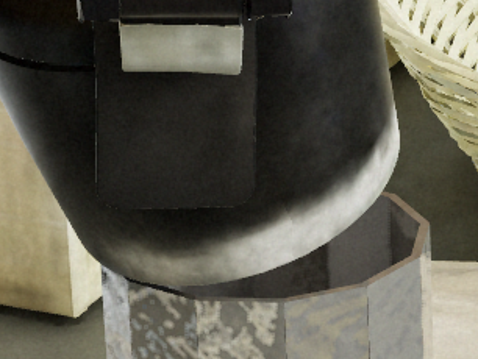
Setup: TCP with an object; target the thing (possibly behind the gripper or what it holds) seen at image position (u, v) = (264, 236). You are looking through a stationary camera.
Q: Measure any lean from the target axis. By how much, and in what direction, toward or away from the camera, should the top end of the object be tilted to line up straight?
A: 13° away from the camera
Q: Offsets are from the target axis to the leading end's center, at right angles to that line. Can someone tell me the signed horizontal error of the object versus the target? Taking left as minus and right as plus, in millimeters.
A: -3.8 mm
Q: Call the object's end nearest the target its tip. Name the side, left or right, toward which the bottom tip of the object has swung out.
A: right
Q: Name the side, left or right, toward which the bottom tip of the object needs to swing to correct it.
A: left
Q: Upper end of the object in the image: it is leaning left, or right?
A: left
